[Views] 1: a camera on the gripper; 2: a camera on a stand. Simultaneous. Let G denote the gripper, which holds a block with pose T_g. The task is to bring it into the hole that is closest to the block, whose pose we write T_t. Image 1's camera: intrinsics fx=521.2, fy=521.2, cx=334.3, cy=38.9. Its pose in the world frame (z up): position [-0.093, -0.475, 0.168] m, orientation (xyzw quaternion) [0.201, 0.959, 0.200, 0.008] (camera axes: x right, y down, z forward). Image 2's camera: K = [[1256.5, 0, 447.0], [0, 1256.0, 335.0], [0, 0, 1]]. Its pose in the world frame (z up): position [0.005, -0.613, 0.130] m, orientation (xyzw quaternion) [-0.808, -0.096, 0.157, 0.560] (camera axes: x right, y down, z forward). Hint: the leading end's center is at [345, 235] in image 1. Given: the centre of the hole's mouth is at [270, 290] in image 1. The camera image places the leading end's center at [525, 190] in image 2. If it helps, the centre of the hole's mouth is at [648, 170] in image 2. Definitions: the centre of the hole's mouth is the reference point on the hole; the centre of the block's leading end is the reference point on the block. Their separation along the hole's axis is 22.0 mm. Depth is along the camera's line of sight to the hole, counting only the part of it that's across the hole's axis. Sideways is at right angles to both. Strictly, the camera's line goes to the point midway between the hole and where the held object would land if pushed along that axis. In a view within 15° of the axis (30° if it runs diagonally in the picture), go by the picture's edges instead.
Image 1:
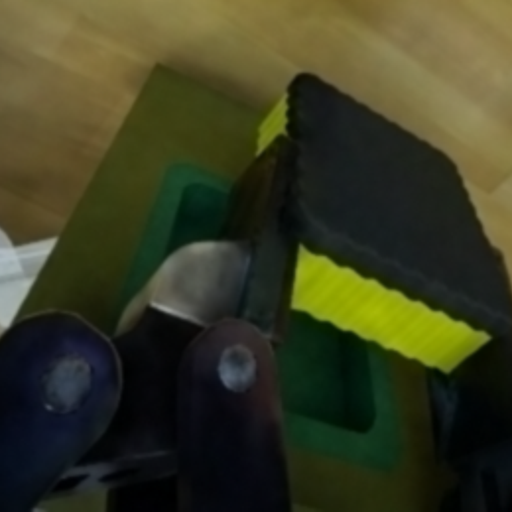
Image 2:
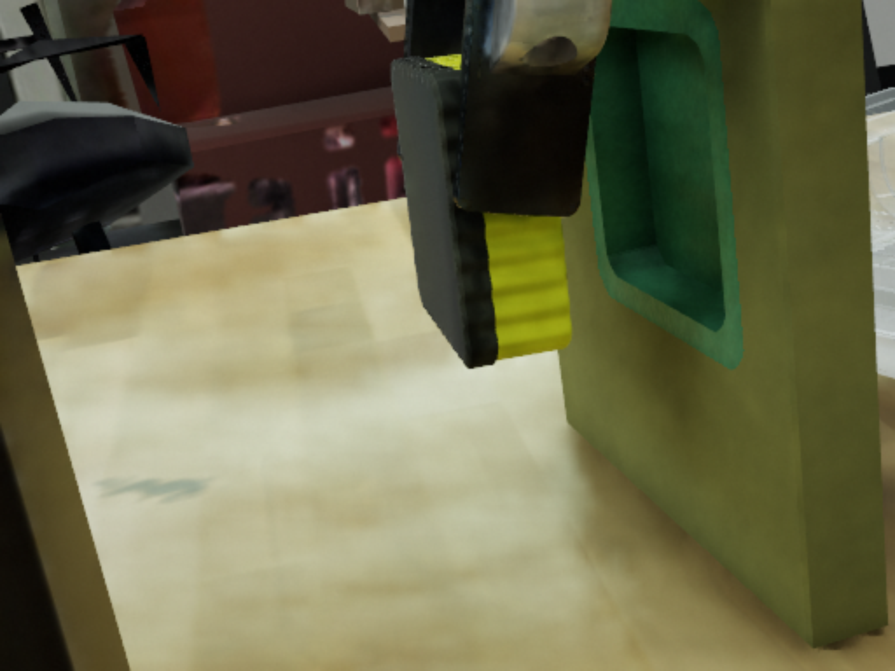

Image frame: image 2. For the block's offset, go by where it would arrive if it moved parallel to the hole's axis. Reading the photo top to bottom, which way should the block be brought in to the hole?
Toward the bottom

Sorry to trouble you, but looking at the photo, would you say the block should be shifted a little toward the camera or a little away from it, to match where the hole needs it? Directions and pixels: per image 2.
toward

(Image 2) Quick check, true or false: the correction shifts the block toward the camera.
True

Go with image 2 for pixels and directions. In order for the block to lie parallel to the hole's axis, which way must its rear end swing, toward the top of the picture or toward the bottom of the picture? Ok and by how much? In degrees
down, 3°

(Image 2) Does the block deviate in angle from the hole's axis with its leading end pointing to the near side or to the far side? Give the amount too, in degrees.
near side, 4°
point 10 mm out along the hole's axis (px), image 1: [291, 261]
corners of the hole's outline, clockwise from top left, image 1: [187, 176], [353, 246], [379, 439], [131, 363]
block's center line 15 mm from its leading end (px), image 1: [386, 192]
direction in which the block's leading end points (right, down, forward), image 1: [-0.59, 0.74, 0.31]
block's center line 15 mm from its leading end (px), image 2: [448, 202]
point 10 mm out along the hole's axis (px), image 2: [599, 180]
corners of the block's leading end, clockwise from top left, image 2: [481, 48], [549, 64], [576, 354], [507, 287]
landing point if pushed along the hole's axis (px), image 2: [632, 168]
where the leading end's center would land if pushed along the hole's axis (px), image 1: [297, 298]

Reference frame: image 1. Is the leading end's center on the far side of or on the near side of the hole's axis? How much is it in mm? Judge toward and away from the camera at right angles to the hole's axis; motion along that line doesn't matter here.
far side, 4.2 mm

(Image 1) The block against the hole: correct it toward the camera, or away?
toward the camera
